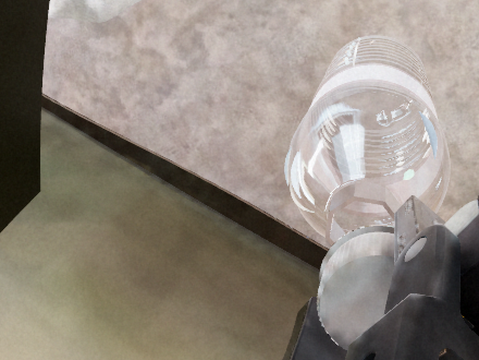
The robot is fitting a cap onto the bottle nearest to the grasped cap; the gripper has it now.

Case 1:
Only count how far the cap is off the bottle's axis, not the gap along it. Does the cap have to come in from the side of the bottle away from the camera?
No
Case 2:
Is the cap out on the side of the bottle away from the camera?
No
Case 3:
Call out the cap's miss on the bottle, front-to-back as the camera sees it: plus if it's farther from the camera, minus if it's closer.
-3.7 mm
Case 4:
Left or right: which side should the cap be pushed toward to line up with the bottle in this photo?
left
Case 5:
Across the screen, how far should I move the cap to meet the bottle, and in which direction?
5.3 mm to the left
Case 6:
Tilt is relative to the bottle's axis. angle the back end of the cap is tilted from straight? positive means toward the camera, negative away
+12°
